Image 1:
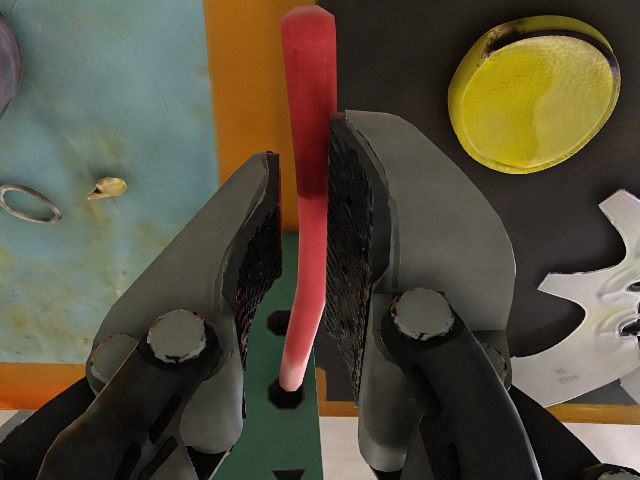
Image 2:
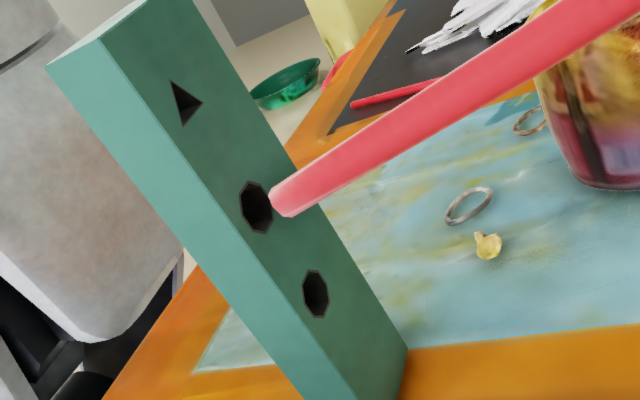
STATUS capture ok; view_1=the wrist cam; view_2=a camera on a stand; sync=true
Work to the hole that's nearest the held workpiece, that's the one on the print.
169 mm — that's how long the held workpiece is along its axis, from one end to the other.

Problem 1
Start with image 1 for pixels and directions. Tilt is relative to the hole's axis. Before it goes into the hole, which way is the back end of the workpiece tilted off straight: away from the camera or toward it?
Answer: The back end is tilted 16° toward the camera.
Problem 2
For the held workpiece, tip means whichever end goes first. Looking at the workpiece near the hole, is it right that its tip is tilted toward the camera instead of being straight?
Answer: No
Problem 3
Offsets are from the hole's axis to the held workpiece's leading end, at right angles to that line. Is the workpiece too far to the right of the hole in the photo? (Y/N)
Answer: Y
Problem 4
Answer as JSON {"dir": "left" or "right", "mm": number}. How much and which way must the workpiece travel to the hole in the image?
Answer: {"dir": "left", "mm": 1.5}
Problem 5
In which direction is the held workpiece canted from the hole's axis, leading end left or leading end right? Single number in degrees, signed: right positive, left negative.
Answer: 0
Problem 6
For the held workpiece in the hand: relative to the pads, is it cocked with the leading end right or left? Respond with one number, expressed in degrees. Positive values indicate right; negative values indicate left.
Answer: -3
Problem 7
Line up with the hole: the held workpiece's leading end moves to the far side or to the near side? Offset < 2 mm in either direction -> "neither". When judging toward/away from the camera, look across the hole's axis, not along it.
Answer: neither
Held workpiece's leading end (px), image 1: (290, 379)
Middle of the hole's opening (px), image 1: (285, 393)
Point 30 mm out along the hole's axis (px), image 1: (287, 345)
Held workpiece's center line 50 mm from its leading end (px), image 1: (292, 328)
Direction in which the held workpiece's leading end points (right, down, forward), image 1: [-0.05, 0.51, 0.86]
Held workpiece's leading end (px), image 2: (280, 203)
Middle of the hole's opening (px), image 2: (256, 207)
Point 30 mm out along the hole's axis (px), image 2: (349, 182)
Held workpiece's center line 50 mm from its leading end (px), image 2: (425, 107)
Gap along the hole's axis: 8.9 mm
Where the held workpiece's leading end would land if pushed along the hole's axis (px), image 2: (254, 210)
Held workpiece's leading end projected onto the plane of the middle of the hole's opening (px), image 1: (289, 393)
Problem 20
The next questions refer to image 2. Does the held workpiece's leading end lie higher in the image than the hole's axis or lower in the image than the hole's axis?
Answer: Lower
